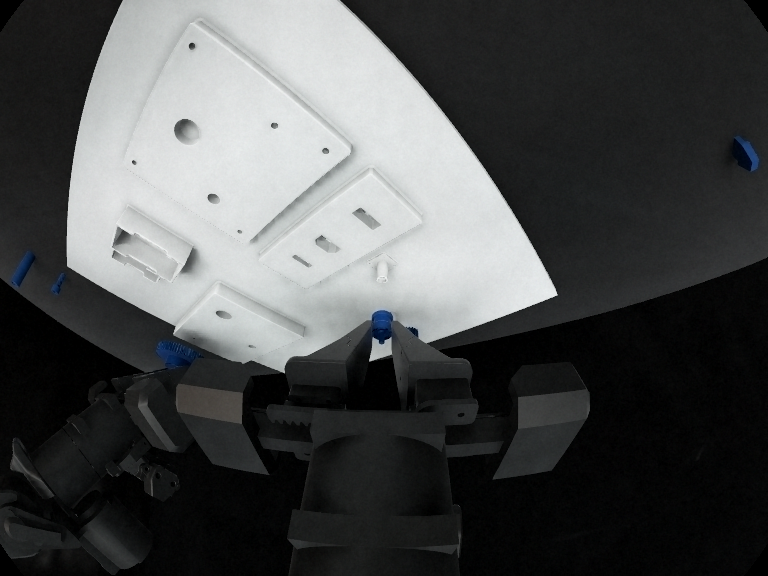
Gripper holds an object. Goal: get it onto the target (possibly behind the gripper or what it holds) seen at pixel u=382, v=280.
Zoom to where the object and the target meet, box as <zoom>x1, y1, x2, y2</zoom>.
<zoom>310, 240, 420, 350</zoom>
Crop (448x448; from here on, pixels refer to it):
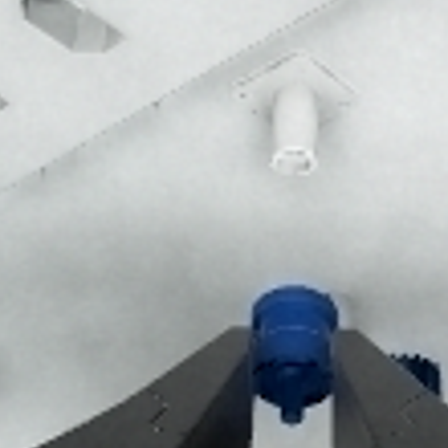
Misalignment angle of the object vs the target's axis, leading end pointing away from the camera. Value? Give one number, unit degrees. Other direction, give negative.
13
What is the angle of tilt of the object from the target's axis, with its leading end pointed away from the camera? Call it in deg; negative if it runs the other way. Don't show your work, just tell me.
13
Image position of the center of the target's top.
[294, 163]
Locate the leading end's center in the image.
[294, 314]
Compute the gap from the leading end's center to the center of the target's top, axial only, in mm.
30.9
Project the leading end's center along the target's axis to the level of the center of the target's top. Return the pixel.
[298, 163]
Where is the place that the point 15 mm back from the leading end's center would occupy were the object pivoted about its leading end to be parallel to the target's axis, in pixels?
[293, 395]
